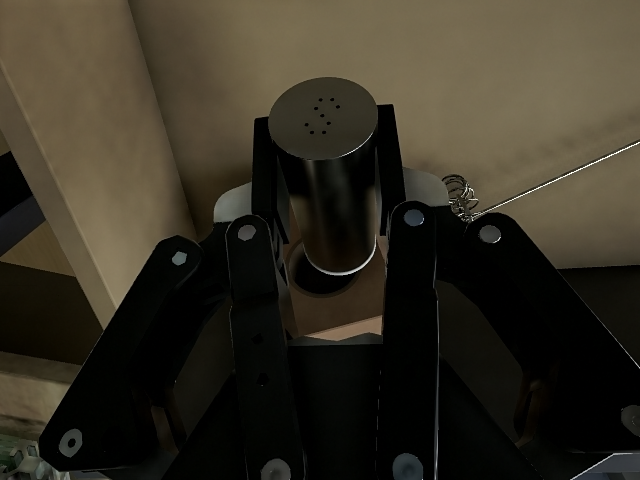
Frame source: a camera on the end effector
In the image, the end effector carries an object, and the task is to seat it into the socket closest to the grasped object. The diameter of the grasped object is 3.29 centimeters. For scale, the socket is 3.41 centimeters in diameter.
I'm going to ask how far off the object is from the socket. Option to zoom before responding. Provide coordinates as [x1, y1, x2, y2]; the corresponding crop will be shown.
[170, 10, 500, 340]
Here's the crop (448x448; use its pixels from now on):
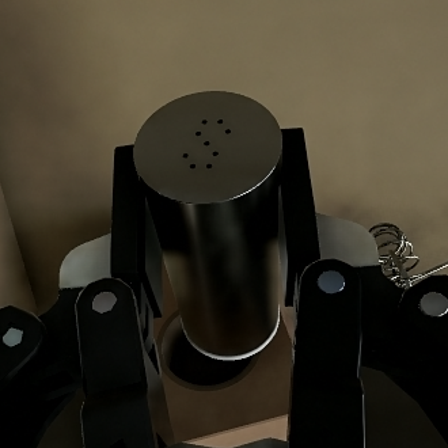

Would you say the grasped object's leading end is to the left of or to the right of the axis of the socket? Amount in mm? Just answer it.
9.2 mm right

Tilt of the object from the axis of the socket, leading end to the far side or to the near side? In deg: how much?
6 deg to the far side

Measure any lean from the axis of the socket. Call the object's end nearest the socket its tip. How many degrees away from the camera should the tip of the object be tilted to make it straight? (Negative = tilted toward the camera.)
-6°
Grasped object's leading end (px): [230, 315]
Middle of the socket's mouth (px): [208, 342]
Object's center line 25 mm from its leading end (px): [224, 277]
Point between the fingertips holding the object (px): [212, 158]
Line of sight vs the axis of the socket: 31 deg
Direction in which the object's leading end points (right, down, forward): [0.11, 0.46, 0.88]
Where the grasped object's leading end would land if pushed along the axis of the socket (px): [233, 339]
